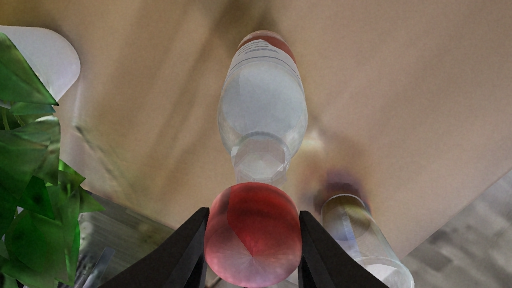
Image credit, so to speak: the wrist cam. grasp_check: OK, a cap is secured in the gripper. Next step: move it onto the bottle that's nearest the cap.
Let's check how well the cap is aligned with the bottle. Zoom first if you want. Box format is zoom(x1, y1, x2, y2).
zoom(160, 50, 390, 280)
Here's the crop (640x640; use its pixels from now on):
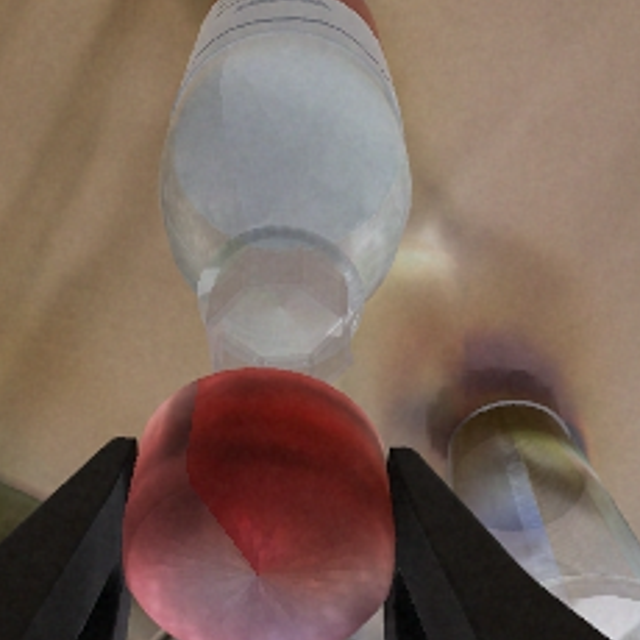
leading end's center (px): (262, 470)
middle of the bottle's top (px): (278, 345)
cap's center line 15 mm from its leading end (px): (259, 560)
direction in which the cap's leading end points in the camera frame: [0.02, -0.48, 0.88]
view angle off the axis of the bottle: 35°
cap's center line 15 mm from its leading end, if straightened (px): (258, 561)
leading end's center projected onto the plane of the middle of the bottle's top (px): (269, 292)
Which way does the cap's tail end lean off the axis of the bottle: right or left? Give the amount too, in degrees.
right, 1°
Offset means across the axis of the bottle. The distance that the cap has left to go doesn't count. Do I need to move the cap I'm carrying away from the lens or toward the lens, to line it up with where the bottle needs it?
I need to move it away from the lens.
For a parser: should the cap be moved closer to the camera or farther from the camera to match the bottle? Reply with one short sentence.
It should be moved farther from the camera.
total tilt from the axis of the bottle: 1°
